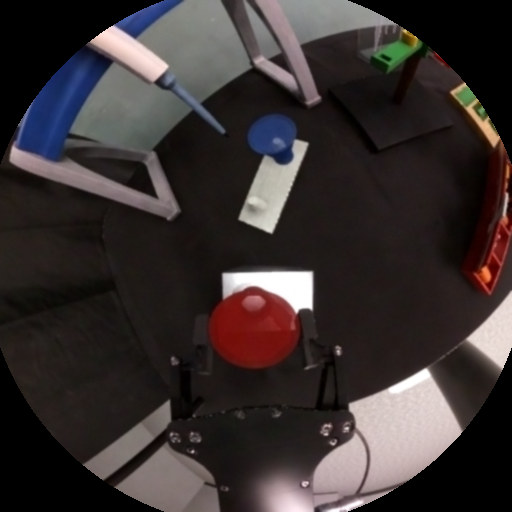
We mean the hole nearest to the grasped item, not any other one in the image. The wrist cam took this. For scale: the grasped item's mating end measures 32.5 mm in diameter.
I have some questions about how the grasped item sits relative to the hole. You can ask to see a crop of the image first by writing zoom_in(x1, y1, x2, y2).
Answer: zoom_in(200, 240, 300, 340)
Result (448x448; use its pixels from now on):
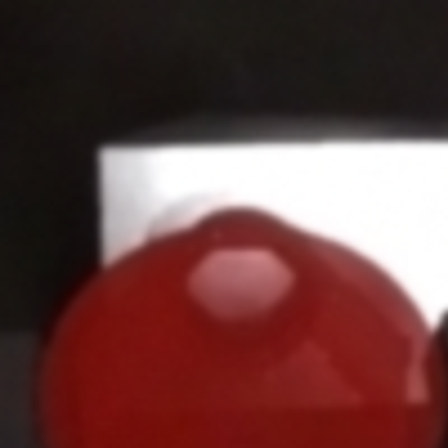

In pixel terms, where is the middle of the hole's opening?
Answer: (226, 271)

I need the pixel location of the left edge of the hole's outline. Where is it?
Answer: (138, 270)

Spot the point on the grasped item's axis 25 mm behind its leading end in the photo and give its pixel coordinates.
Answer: (242, 318)

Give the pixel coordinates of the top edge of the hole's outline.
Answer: (225, 184)

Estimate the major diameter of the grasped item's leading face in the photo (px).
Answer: 139

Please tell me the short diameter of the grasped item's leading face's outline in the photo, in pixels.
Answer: 130

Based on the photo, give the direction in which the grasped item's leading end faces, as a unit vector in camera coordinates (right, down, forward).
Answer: [-0.02, -0.07, 1.00]

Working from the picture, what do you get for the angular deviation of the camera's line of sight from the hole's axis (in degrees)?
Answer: 12

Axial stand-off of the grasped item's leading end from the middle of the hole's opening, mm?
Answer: Can't tell exactly when looking along the axis: roughly 0 to 5 mm. A look from the side would settle it.

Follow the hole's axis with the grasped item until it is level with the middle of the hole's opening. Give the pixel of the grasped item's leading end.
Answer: (240, 270)

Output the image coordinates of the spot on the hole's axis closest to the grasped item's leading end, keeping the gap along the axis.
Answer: (226, 272)

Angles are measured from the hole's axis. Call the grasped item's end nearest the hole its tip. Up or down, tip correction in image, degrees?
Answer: Down 6°

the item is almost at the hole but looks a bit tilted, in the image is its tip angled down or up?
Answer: its tip is angled up.

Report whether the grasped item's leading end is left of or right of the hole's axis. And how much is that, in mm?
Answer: 2.9 mm right

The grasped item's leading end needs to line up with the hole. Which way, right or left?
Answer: Left

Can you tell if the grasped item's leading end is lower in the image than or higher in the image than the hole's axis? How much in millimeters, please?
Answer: 0.1 mm higher

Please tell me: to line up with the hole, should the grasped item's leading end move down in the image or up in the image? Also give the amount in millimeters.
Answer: 0.1 mm down
